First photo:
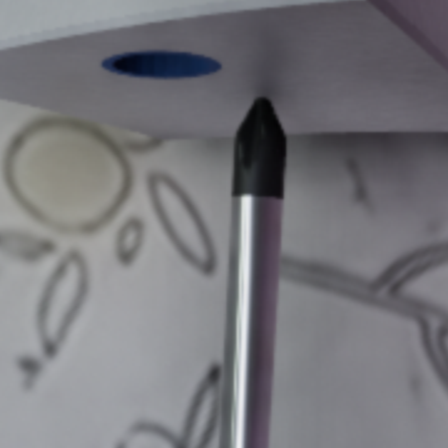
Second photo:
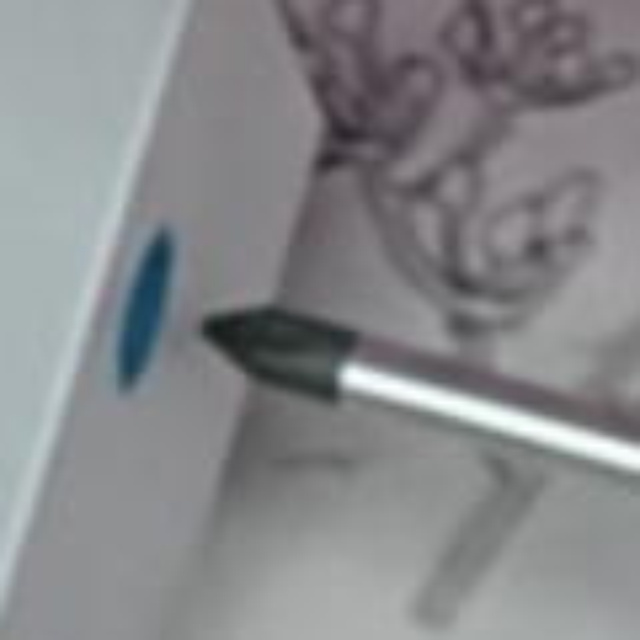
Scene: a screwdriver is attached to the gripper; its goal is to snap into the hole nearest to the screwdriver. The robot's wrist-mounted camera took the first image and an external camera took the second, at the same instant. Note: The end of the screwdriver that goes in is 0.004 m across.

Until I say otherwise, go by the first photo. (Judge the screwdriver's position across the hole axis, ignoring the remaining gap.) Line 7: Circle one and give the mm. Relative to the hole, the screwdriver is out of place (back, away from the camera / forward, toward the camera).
Back, away from the camera, 8.8 mm

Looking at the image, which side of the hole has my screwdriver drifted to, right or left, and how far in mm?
Right, 7.2 mm

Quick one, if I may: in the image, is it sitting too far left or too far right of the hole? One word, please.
right

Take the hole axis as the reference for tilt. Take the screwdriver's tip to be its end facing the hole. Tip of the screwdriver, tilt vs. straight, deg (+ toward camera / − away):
2°

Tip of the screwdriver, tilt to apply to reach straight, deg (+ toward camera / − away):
-2°
